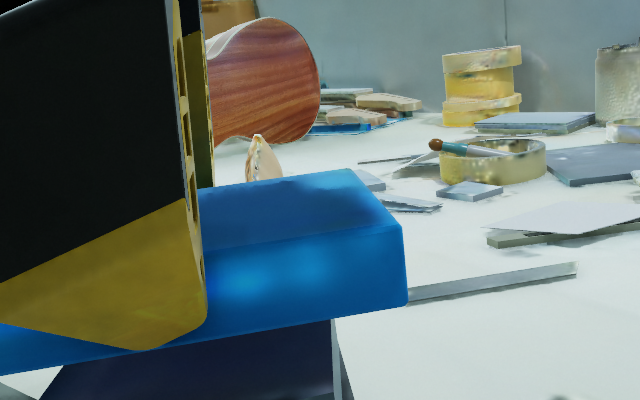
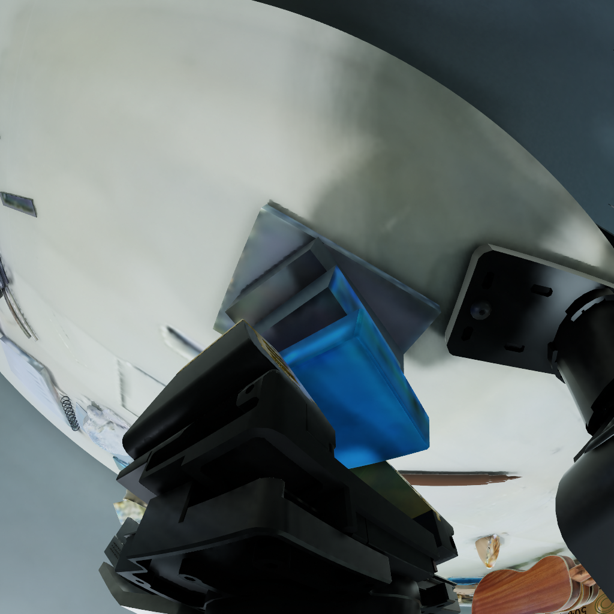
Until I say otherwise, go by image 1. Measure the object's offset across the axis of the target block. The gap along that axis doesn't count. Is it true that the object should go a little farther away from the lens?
No

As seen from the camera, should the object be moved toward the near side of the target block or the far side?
near

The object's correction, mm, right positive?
-0.8 mm
